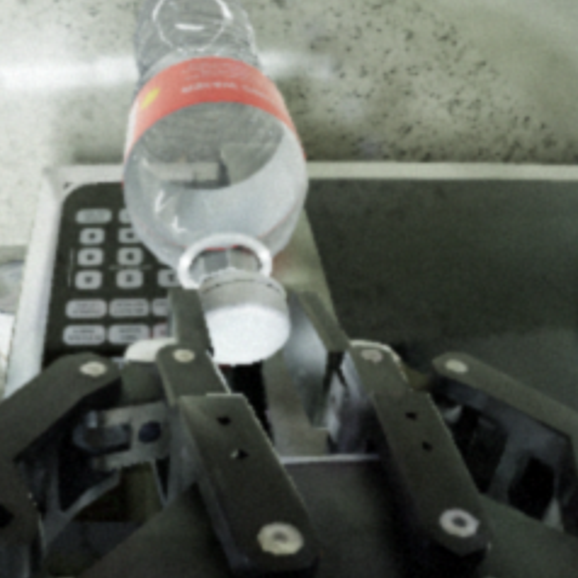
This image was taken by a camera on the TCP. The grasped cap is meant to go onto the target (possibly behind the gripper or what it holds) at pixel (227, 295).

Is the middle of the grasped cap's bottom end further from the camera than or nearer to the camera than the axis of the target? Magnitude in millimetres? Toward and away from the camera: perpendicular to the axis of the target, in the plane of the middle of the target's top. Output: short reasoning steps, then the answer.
Leading end at [237, 304], target at [227, 295]
Gap along the axis ≈ 6.6 mm
Pushed straight on, it lands at [234, 287]
Its miss has a component of 6.7 px nearer to the camera
Scale that way ≈ 2.3 px/mm
Offset = 6.7 / 2.3 = 2.9 mm
Answer: Nearer, 2.9 mm
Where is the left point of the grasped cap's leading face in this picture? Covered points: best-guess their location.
[187, 311]
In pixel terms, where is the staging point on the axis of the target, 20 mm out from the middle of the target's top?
[234, 349]
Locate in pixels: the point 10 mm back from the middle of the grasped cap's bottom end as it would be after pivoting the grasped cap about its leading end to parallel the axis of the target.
[241, 332]
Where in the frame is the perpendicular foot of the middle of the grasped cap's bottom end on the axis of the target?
[229, 312]
